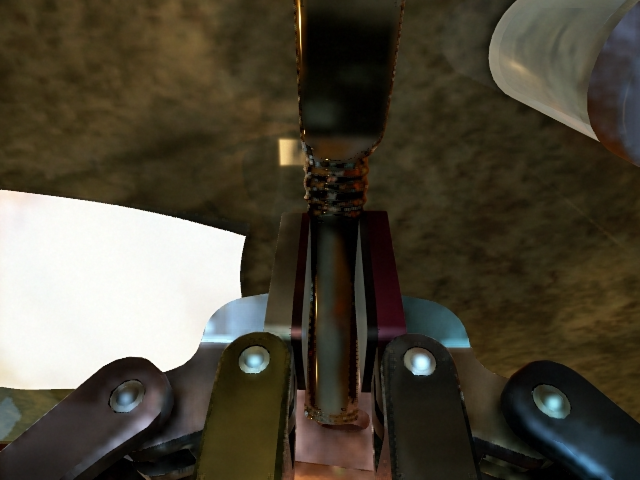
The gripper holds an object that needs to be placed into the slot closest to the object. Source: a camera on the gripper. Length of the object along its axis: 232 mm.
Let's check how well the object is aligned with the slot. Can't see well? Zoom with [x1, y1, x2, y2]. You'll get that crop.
[200, 270, 410, 480]
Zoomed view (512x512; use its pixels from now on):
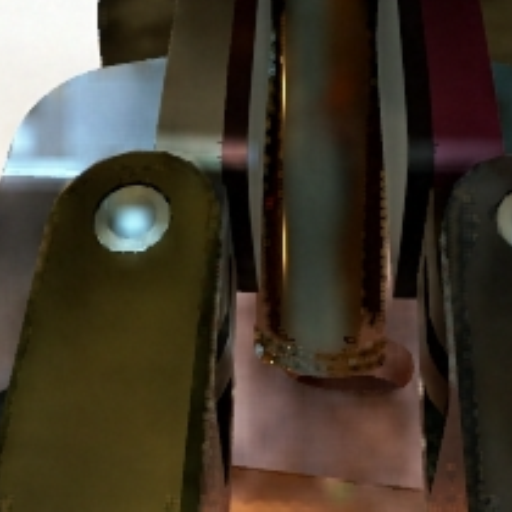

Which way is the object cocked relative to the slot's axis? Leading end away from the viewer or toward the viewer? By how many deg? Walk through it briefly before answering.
Leading end at (319, 355)
50 mm back along its center line: (323, 154)
If it were straight, that would be at (313, 223)
The difference has a component of 72.3 px away from the viewer
At about 7.39 px/mm, that's 72.3 / 7.39 = 9.8 mm
Its back end leans asin(9.8 / 50) = 11° that way, so its leading end points toward the viewer
=> 11 deg toward

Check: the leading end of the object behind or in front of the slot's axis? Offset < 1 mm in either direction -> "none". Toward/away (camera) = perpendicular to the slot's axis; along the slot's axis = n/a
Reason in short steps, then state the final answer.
Leading end at (319, 355), slot at (347, 361)
Gap along the axis ≈ 10.7 mm
Pushed straight in, it lands at (320, 375)
Its miss has a component of 14.2 px toward the viewer
Scale that way ≈ 6.18 px/mm
Offset = 14.2 / 6.18 = 2.3 mm
=> In front

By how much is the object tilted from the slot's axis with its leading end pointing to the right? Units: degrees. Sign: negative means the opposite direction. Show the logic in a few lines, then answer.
Leading end at (319, 355)
50 mm back along its center line: (323, 154)
If it were straight, that would be at (313, 223)
The difference has a component of 9.2 px to the right
At about 7.93 px/mm, that's 9.2 / 7.93 = 1.2 mm
Its back end leans asin(1.2 / 50) = 1° that way, so its leading end points to the left
=> -1
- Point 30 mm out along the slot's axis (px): (348, 297)
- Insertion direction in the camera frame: [0.04, 0.66, 0.75]
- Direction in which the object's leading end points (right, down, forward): [0.01, 0.79, 0.61]
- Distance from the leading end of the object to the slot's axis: 5.1 mm
